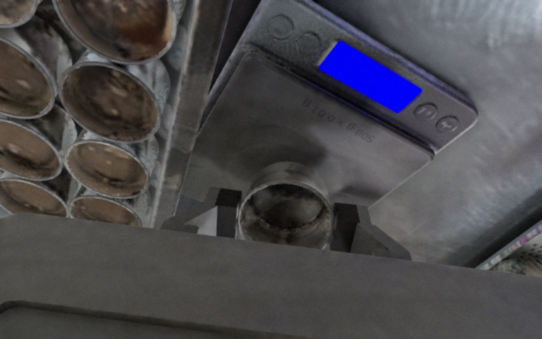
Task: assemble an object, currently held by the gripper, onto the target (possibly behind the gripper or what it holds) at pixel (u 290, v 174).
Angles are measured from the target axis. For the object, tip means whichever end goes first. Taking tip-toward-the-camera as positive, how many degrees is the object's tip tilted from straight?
-21 degrees
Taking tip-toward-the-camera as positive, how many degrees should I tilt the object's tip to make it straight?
21 degrees
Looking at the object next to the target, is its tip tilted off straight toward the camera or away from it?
Its tip is tilted off away from the camera.
